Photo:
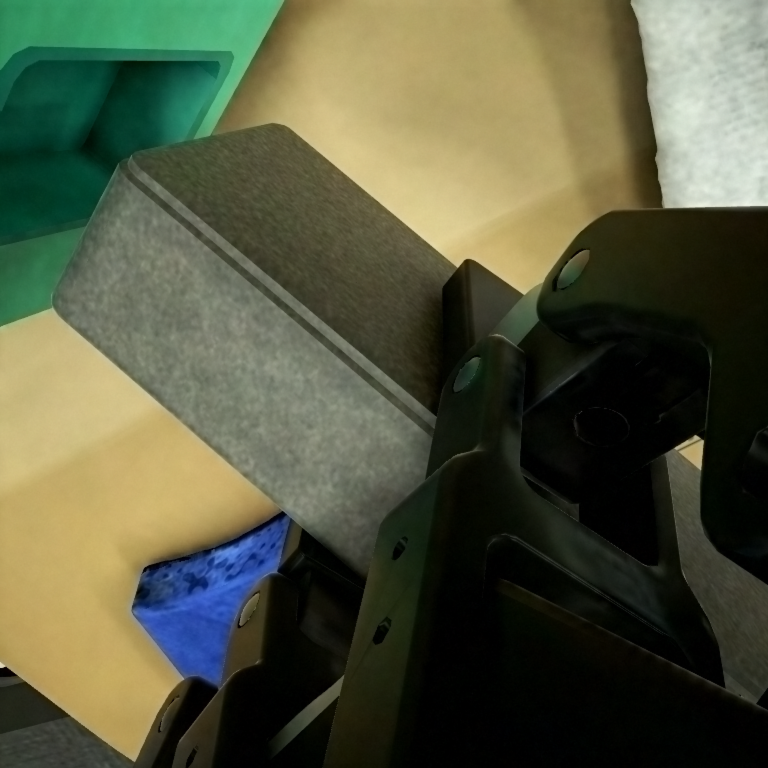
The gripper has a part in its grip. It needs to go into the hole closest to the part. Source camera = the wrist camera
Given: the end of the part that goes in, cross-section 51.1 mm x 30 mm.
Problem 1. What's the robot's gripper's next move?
It's lined up and straight, so guide it straight in.

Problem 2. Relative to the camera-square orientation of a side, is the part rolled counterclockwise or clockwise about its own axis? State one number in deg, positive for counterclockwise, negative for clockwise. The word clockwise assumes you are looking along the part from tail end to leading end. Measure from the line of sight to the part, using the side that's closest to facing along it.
+28

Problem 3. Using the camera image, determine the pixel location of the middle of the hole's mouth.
(100, 146)

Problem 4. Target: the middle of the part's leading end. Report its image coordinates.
(169, 201)

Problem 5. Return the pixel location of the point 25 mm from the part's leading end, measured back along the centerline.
(285, 297)

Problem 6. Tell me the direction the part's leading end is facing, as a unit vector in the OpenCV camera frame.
[-0.77, -0.64, 0.03]

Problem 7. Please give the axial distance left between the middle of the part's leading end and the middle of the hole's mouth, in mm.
14.9

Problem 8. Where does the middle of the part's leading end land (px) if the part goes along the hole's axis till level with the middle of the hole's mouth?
(101, 145)
